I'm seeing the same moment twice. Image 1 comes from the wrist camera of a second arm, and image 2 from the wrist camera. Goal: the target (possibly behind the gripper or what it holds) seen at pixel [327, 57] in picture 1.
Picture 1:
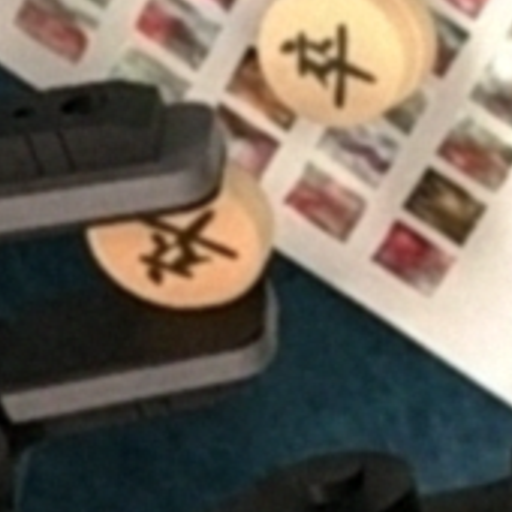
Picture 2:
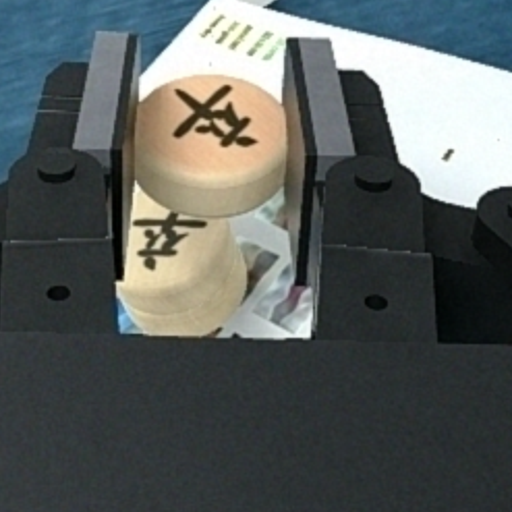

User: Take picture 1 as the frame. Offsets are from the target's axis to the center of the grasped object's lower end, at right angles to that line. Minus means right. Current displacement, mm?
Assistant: 11.7 mm
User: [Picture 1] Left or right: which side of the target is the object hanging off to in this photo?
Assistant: left
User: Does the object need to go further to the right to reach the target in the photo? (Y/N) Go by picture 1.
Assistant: Y
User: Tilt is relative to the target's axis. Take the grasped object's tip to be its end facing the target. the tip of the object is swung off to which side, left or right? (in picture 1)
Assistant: left
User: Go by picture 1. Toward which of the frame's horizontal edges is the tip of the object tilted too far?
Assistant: Toward the top edge
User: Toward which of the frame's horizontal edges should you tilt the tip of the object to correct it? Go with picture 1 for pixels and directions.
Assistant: Toward the bottom edge
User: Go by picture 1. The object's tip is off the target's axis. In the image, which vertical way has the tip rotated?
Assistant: Up
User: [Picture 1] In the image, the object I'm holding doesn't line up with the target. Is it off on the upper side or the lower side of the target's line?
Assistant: lower
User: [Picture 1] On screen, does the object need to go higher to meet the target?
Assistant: Yes
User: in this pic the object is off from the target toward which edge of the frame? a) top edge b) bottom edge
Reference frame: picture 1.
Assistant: b
